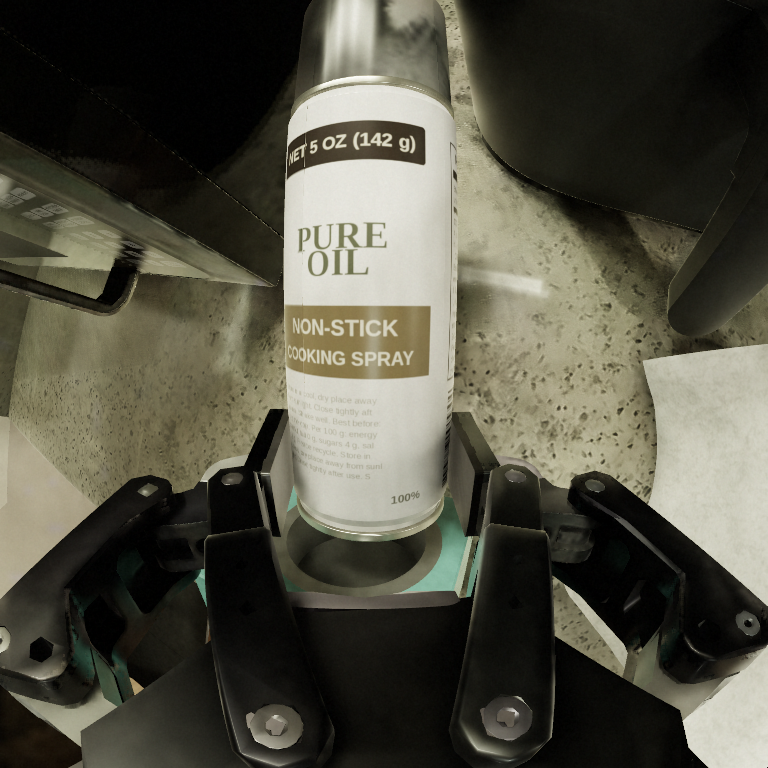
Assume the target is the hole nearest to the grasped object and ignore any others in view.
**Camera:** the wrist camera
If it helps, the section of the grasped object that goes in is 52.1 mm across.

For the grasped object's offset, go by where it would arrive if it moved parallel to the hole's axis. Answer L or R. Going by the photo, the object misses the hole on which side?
R
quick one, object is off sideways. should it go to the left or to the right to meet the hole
to the left
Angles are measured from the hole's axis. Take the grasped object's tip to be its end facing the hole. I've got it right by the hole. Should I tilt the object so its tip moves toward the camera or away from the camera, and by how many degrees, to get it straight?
Tip away from the camera, 6°
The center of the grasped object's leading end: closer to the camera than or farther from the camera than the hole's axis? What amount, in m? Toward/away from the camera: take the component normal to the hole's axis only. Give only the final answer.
closer, 0.0044 m
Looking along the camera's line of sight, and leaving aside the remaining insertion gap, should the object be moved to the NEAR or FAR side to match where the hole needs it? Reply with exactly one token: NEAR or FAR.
FAR
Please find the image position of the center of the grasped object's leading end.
[370, 499]
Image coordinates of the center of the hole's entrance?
[356, 536]
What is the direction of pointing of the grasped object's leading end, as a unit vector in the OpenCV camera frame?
[-0.01, 0.97, 0.23]
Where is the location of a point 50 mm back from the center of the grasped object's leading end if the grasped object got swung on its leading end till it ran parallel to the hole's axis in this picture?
[368, 360]
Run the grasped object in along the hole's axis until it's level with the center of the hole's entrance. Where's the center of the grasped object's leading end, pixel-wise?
[371, 543]
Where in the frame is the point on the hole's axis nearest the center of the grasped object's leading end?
[354, 492]
